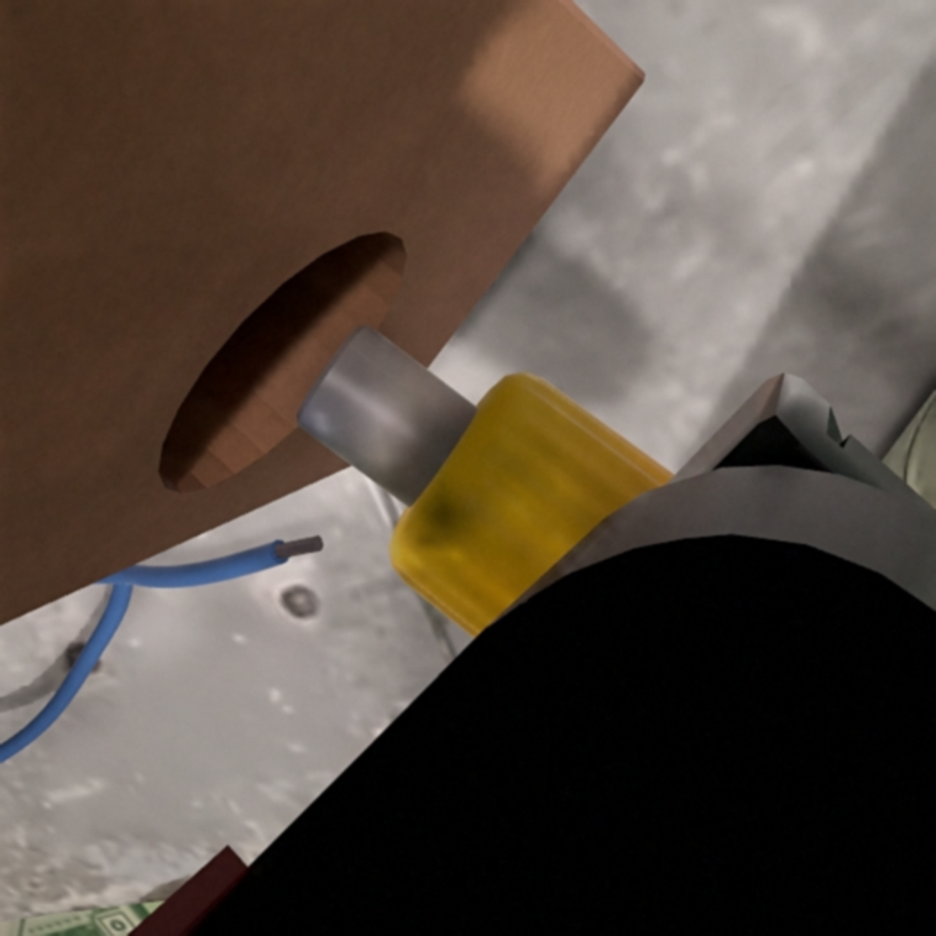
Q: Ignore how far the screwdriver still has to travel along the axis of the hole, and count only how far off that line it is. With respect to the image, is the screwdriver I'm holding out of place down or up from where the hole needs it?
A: up

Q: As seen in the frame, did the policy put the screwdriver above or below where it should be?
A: Above

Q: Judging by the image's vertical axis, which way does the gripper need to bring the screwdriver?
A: Down

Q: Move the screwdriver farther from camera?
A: No

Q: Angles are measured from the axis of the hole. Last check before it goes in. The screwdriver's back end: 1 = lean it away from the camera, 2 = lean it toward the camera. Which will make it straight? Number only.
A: 2

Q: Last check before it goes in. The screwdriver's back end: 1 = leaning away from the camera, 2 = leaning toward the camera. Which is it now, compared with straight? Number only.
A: 1

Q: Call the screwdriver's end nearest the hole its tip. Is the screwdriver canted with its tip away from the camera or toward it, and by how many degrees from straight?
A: Tip toward the camera, 12°

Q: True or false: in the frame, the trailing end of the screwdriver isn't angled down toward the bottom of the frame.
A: True
